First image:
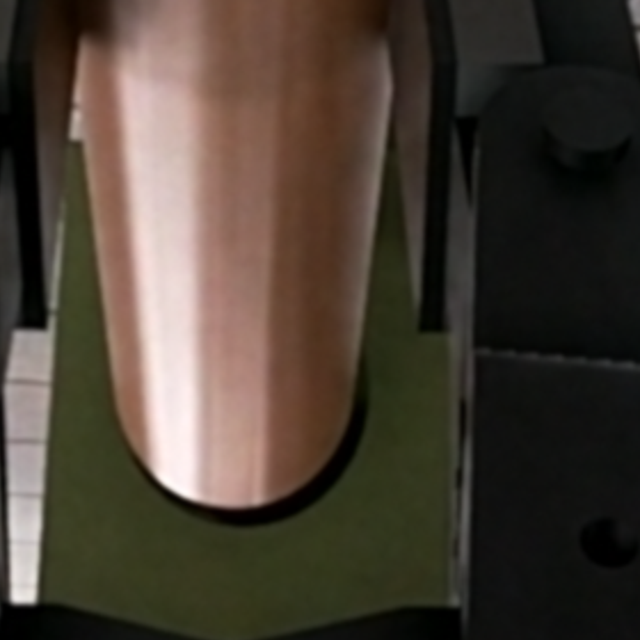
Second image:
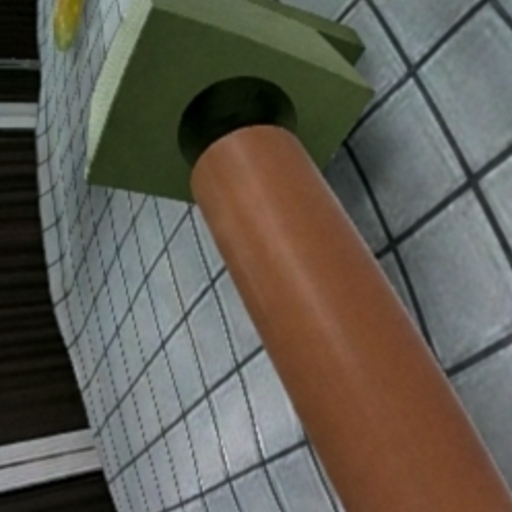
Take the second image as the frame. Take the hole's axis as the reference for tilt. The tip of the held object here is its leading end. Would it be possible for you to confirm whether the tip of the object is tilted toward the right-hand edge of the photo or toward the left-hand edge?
It is tilted toward the left-hand edge.

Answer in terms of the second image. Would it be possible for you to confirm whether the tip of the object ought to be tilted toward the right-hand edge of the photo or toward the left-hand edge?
It ought to be tilted toward the right-hand edge.

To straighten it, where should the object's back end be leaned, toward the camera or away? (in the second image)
It should be leaned toward the camera.

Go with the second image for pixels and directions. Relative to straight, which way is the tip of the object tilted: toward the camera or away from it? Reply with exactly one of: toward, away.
toward

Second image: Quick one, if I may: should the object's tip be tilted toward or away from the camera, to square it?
Away

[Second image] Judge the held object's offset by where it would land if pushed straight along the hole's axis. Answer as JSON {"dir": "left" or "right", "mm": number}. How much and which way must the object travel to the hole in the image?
{"dir": "right", "mm": 1.6}

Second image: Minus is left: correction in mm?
1.6 mm
